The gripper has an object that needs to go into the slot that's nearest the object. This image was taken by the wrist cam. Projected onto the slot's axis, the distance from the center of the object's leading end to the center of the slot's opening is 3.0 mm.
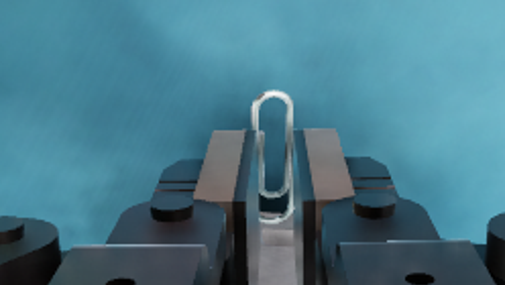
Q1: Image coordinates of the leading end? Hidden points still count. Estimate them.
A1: (272, 222)
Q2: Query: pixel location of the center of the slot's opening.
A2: (289, 237)
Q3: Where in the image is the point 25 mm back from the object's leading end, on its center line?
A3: (275, 106)
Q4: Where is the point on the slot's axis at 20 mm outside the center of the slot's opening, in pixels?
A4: (318, 163)
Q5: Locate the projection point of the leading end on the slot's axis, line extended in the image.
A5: (293, 227)
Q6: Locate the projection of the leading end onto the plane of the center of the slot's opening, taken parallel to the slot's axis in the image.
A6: (268, 233)
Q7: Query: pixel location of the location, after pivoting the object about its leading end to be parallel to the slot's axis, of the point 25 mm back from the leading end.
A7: (308, 123)
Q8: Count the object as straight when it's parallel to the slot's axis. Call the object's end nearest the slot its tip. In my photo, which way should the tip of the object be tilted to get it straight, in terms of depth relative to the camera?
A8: Away from the camera
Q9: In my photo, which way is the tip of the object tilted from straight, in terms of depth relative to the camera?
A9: Toward the camera
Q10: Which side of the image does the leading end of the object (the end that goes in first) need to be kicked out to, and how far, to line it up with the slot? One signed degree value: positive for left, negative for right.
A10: 13°
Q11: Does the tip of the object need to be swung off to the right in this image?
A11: No.
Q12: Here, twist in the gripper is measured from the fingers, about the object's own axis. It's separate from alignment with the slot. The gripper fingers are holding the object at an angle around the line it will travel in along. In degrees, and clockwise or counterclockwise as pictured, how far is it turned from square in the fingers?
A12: 8 degrees, counterclockwise
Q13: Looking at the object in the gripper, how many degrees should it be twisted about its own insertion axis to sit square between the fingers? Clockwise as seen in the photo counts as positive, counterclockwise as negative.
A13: 8°
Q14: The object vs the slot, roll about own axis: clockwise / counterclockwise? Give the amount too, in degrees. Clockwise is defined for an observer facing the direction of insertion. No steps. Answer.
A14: 0°
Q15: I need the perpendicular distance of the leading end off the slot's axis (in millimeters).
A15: 3.7 mm
